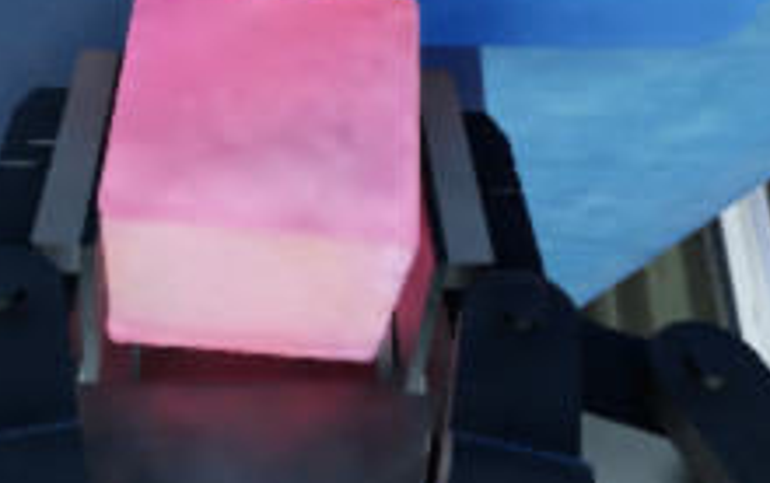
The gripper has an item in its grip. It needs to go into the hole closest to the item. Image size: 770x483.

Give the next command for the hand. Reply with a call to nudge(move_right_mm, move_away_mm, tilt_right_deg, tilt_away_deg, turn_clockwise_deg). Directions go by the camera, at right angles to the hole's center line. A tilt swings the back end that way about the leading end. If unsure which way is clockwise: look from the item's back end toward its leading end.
nudge(2.2, -0.2, -1, -8, -4)
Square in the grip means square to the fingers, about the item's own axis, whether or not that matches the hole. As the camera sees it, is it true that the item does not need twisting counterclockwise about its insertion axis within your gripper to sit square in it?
No
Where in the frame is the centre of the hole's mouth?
(265, 254)
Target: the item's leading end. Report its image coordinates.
(252, 233)
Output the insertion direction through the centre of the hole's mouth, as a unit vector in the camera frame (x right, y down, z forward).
[-0.10, 0.48, 0.87]
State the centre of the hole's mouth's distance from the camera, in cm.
17.1 cm
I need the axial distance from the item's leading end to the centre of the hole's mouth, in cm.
0.9 cm
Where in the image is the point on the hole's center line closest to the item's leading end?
(267, 235)
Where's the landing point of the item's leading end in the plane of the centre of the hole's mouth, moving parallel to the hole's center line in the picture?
(250, 251)
